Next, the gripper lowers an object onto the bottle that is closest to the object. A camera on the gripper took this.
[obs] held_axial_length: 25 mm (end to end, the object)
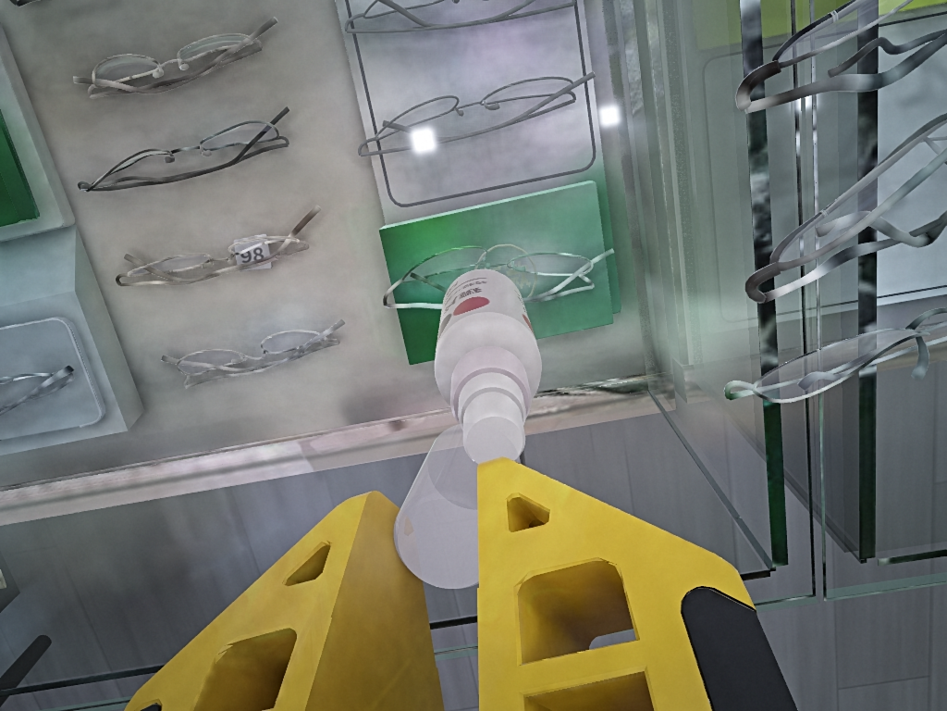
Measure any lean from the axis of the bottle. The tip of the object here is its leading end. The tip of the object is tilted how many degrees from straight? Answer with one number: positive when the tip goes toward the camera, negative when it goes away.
-3°
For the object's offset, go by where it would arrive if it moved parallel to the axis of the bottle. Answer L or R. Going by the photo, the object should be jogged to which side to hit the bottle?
R
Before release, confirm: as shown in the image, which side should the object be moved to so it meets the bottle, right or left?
Right
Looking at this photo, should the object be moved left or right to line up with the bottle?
It should be moved right.
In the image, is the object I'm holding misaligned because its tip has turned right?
Yes
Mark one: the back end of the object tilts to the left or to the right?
left
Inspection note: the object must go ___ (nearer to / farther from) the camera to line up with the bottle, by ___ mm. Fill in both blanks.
Farther from, 4.6 mm
